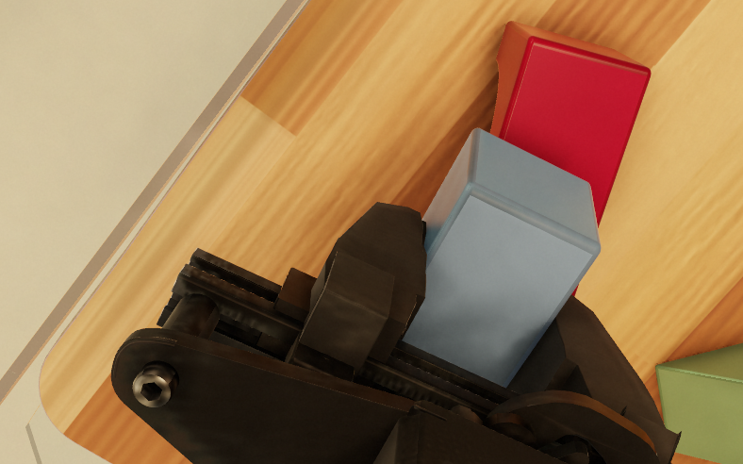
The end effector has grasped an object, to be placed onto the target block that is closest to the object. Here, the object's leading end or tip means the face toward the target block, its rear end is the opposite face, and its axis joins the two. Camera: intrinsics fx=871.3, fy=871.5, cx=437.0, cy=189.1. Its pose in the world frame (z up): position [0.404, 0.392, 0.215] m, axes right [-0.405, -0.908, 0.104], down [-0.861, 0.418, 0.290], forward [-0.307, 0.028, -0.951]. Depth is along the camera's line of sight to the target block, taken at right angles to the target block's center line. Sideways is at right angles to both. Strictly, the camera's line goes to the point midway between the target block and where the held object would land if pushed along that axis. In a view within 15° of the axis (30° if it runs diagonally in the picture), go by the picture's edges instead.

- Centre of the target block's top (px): [551, 182]
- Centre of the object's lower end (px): [467, 261]
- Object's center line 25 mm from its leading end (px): [460, 328]
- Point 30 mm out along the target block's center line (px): [587, 225]
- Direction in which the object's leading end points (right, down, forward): [0.09, -0.45, 0.89]
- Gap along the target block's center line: 8.8 mm
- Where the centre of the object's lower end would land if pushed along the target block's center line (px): [462, 247]
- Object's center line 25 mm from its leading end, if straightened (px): [485, 309]

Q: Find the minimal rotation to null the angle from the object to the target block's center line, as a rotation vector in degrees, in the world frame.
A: [14, 4, 0]

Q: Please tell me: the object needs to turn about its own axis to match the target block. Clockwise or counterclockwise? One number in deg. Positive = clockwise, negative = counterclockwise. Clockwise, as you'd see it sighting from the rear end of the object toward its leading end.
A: -10.7

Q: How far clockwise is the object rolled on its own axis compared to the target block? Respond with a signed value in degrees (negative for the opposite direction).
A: 10.7

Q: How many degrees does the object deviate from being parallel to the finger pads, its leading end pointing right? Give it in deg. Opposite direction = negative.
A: 0.0

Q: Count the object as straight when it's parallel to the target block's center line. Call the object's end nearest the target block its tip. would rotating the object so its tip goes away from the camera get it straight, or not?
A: yes

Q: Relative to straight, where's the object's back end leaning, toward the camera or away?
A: It's leaning away from the camera.

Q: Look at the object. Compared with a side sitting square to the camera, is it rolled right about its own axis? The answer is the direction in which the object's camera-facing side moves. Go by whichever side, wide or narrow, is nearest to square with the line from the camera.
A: Yes

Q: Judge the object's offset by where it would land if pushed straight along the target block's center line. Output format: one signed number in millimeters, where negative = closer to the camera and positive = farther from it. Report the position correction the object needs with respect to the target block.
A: -3.2

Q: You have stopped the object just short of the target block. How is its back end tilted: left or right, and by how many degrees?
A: Left, 14.1°

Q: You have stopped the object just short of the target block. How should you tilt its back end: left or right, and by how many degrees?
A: Right, 14.1°

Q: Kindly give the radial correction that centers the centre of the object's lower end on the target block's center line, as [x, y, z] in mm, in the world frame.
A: [5.4, -24.5, 0.0]

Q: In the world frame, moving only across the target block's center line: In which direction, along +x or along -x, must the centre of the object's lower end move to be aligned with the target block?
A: +x
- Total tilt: 14.5°
